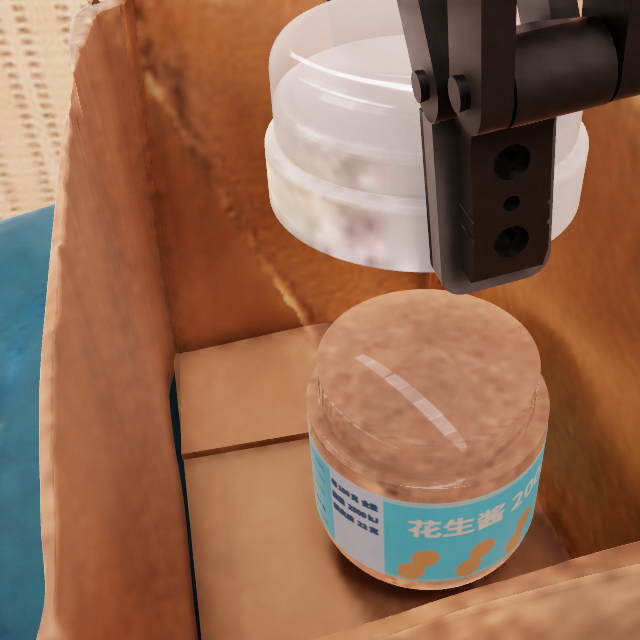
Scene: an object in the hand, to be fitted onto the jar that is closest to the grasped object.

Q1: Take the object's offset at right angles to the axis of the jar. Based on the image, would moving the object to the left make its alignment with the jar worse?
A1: Yes

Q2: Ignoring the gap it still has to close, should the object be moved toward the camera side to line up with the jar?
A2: No
